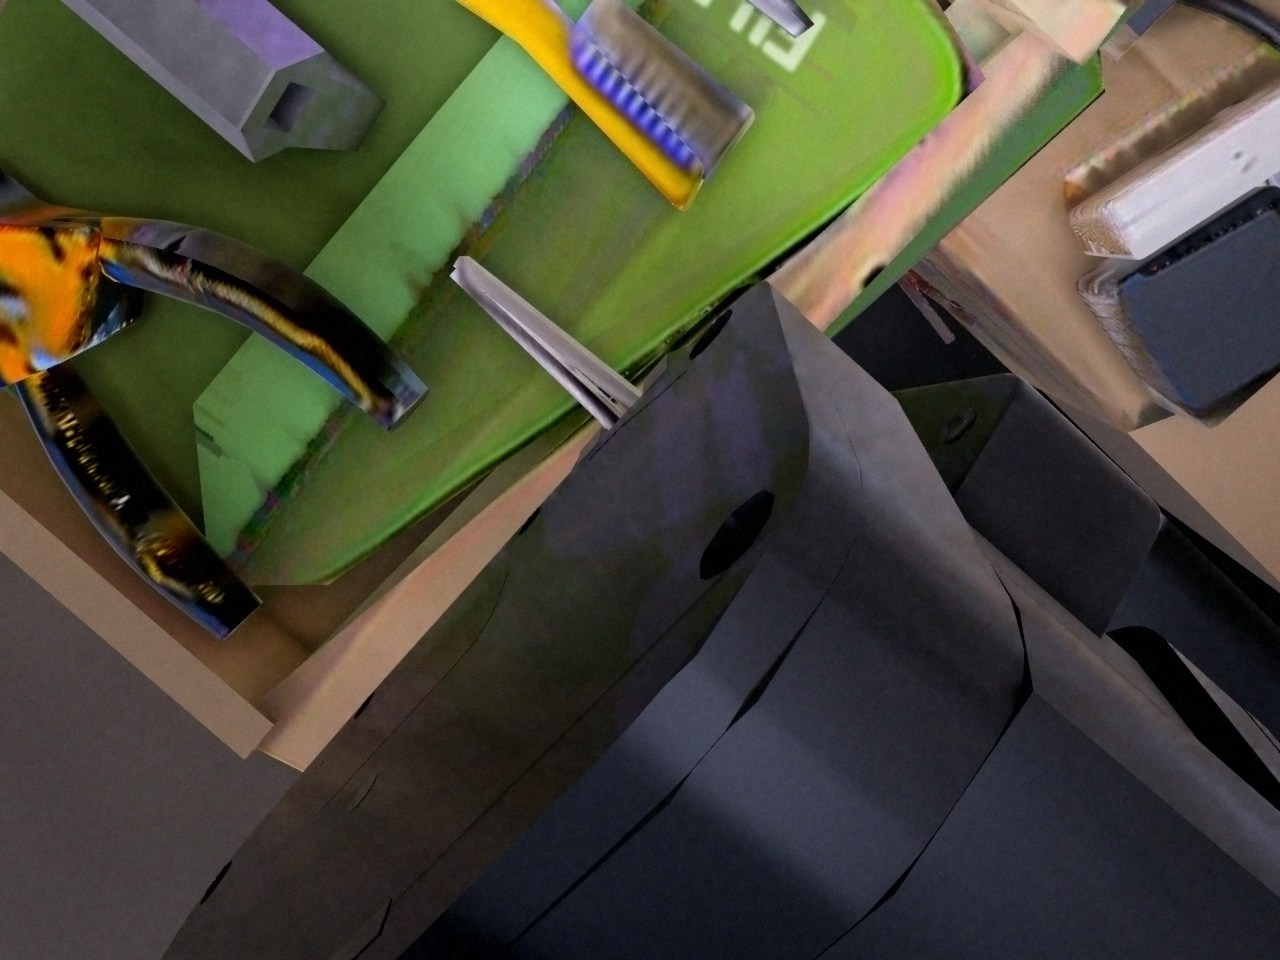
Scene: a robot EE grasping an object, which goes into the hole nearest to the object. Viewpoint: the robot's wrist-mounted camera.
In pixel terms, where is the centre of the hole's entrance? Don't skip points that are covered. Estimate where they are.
[289, 108]
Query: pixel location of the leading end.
[458, 264]
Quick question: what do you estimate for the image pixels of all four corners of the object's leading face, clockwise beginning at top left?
[459, 255], [469, 256], [456, 273], [446, 273]
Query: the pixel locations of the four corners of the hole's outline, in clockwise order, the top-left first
[290, 81], [315, 89], [288, 132], [261, 127]
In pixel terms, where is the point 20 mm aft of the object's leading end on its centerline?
[546, 340]
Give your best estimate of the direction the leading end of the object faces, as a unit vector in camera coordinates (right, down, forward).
[-0.76, -0.65, -0.05]
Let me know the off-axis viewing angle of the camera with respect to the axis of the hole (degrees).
64
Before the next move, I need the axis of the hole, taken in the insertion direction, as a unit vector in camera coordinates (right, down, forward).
[-0.76, -0.64, -0.03]
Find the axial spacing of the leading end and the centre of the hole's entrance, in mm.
34.4
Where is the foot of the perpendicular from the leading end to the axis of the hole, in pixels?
[453, 246]
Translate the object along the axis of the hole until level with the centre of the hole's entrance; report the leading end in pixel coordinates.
[303, 133]
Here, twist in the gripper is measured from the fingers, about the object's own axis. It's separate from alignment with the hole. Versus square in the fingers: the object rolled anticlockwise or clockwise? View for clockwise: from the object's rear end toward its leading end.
clockwise
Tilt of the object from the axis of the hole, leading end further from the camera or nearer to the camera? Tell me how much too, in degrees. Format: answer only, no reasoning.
1 deg nearer
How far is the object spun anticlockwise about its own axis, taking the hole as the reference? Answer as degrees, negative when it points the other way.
-4
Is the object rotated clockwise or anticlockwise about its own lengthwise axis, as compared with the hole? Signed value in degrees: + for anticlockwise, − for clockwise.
-4
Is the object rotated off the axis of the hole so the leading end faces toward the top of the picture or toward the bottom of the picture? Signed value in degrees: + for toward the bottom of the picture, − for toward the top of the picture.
0
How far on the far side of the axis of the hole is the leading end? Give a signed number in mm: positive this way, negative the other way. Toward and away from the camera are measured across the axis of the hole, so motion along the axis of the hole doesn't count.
9.6
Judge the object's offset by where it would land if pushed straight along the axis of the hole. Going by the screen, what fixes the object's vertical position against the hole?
Bring it higher
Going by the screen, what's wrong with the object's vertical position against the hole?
It's low
